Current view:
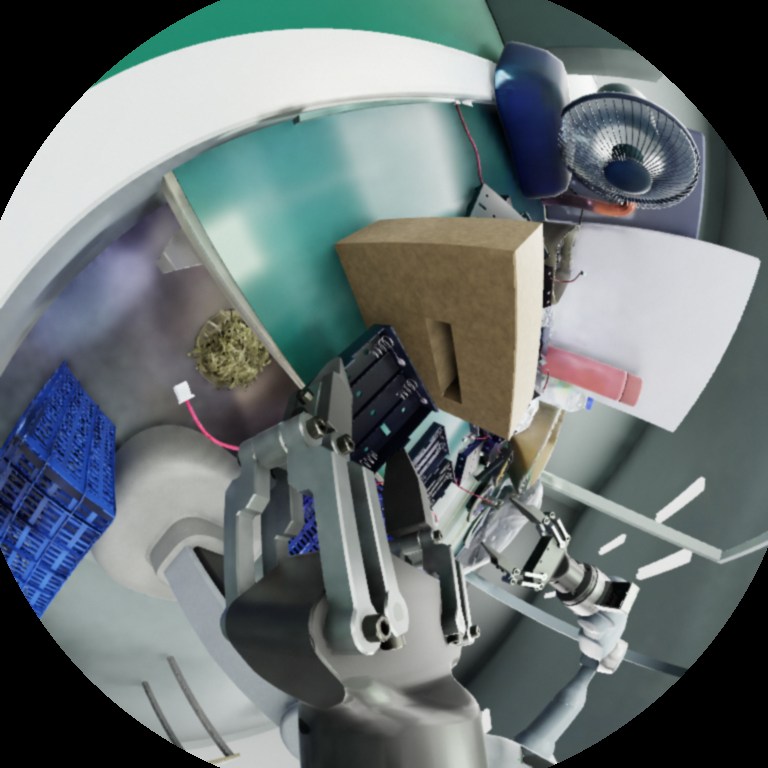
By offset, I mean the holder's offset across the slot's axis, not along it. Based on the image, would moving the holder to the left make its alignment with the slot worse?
Yes
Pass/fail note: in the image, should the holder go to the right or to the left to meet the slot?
To the right
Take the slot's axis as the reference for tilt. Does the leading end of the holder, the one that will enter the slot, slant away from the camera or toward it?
toward
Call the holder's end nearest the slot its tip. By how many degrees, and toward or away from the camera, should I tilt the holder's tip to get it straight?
6 degrees, away from the camera.
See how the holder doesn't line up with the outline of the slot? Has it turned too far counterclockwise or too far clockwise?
counterclockwise
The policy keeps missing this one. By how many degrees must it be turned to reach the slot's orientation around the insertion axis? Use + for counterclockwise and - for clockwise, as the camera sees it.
-13°
